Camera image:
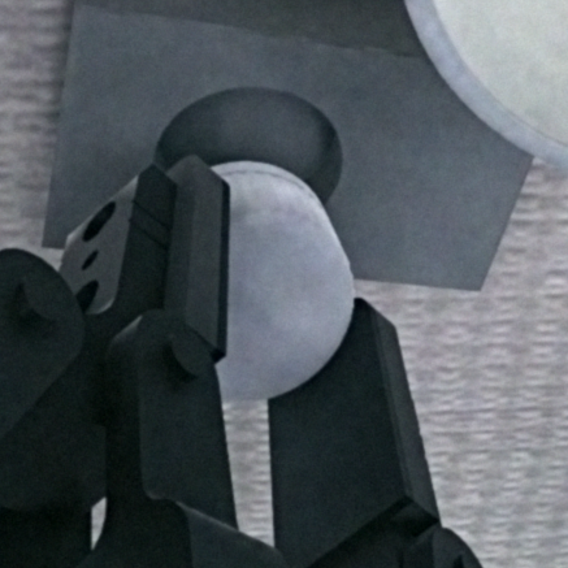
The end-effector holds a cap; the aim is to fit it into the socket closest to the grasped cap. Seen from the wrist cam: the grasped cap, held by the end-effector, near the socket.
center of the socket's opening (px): (248, 165)
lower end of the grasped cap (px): (236, 251)
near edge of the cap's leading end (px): (229, 161)
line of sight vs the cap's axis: 30°
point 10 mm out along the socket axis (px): (250, 203)
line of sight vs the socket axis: 39°
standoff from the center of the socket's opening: 19 mm
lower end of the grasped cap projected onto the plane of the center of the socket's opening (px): (234, 174)
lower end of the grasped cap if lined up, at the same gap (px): (252, 242)
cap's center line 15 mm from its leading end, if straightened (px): (238, 323)
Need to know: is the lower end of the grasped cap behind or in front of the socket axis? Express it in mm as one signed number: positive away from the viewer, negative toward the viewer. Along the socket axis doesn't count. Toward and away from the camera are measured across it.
2
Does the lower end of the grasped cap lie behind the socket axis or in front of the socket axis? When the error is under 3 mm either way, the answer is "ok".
ok
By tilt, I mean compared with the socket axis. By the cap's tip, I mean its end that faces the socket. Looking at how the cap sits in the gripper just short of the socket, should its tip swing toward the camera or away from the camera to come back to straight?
Its tip should swing 15° toward the camera.
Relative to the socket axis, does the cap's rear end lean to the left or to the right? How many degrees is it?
right, 8°
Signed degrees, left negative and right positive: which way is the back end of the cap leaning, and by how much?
+8°
